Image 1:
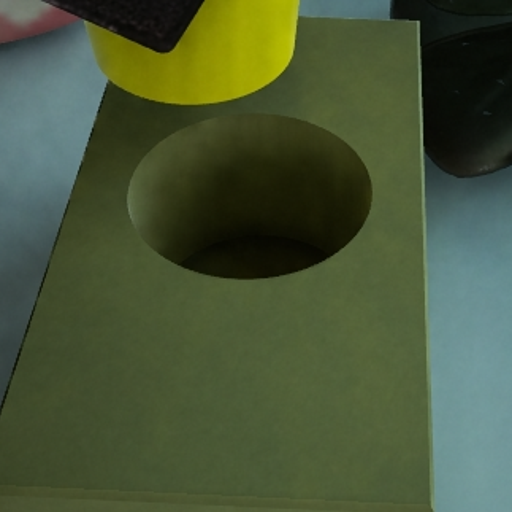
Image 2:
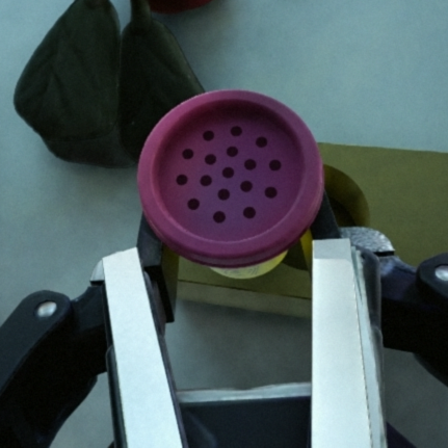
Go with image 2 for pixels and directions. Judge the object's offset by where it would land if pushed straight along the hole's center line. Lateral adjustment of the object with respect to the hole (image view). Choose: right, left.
Right
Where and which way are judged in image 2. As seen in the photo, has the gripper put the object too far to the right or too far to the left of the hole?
It has put it too far to the left.
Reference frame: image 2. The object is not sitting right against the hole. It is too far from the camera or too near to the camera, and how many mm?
Too near to the camera, by 8.6 mm.
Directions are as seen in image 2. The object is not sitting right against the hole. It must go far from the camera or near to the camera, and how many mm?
Far from the camera, by 8.6 mm.
